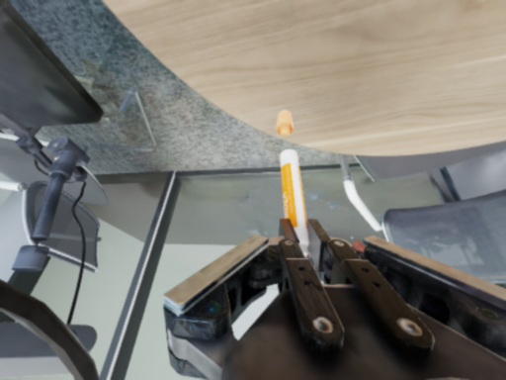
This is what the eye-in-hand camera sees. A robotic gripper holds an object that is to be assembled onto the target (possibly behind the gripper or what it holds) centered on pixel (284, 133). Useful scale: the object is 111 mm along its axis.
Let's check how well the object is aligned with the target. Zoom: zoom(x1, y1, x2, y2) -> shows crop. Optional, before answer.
zoom(240, 90, 340, 190)
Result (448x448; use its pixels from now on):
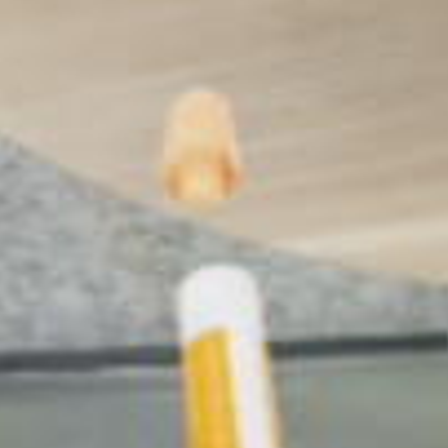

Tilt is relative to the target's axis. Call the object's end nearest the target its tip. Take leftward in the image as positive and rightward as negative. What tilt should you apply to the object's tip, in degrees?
-4°

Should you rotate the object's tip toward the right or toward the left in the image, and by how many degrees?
Toward the right, 4°

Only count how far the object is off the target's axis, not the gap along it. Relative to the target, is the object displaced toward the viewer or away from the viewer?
Toward the viewer
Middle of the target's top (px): [201, 192]
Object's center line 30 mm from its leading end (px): [229, 401]
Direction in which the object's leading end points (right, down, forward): [0.01, -0.84, 0.54]
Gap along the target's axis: 33.8 mm
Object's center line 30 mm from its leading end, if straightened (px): [220, 403]
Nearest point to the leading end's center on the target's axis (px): [203, 299]
